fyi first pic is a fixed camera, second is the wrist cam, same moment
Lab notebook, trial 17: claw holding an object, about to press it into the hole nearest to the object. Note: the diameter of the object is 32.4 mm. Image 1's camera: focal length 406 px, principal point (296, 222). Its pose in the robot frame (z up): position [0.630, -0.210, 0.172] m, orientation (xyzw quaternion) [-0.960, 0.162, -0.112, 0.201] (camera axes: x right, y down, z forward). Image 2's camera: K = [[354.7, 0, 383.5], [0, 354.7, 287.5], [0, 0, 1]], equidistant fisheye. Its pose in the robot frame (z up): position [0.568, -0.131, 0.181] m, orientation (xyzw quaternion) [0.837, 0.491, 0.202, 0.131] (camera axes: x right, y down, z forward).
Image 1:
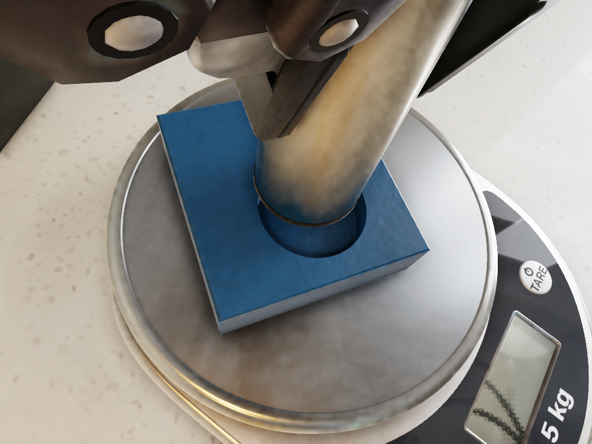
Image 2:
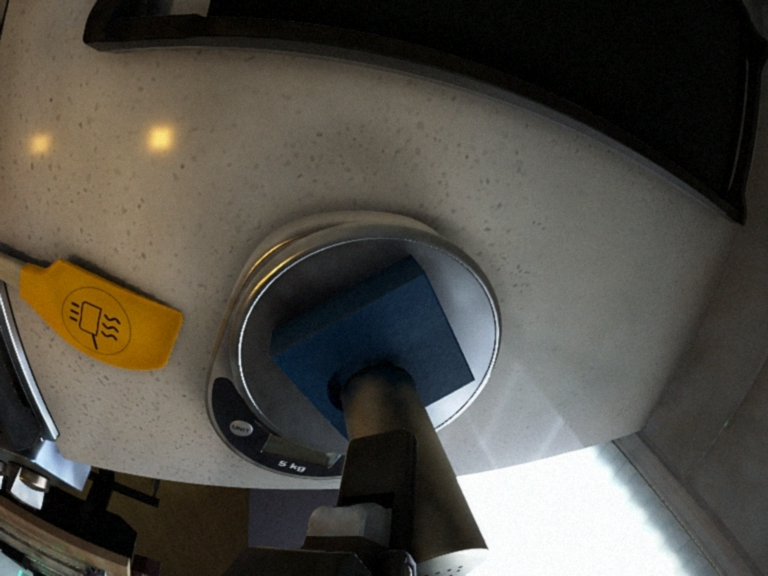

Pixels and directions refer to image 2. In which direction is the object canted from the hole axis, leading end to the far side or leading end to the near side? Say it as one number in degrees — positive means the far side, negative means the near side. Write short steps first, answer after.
If it were straight, the object would be seen about 44° from end-on
It's seen about 43° from end-on
Its rear end leans 44 - 43 = 1° to the near side, so its leading end points to the far side
=> 1
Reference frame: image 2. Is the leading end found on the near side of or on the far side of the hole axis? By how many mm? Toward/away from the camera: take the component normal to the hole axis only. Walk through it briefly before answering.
Image 2: leading end at (378, 393), hole at (365, 388)
Image 1: leading end at (307, 178), hole at (313, 205)
Let g be the gap along the axis, d the offset away from image 2's camera, and s the offset to the right in image 2
s ≈ 4.8 mm
In image 2 it looks 3.6 mm out along the axis: 0.67 g + 0.74 d - 0.02 s = 3.6
In image 1 it looks -4.6 mm across the axis (right is positive): 0.9 d - 0.43 s = -4.6
Solving: g = 8.6 mm, d = -2.8 mm
=> near side, 2.8 mm
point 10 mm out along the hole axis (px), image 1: (319, 190)
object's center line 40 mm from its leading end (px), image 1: (339, 79)
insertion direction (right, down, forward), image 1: [-0.15, 0.42, 0.89]
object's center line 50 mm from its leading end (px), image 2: (408, 489)
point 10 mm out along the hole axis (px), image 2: (369, 403)
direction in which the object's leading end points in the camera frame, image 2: [-0.21, -0.41, 0.89]
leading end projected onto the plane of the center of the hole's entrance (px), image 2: (374, 381)
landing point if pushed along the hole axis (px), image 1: (303, 192)
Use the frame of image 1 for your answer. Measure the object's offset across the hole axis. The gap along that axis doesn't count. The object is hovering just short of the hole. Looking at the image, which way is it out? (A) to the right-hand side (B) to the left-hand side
B
